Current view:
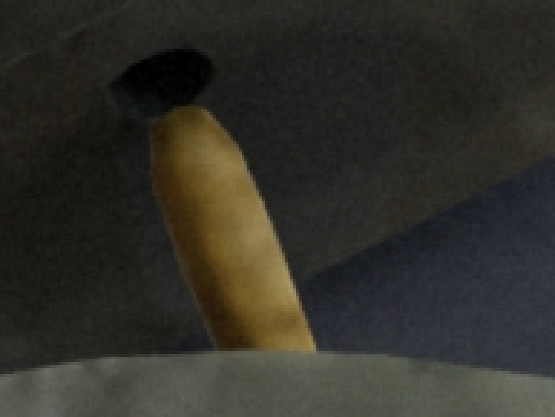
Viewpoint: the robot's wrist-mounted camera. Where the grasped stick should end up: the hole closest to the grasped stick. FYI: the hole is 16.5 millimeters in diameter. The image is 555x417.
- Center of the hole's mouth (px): (160, 85)
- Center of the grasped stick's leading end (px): (175, 114)
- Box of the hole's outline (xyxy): [106, 49, 212, 119]
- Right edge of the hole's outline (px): (213, 63)
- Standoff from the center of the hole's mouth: 3.7 mm
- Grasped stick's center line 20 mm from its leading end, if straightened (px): (224, 236)
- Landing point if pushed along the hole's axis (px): (166, 93)
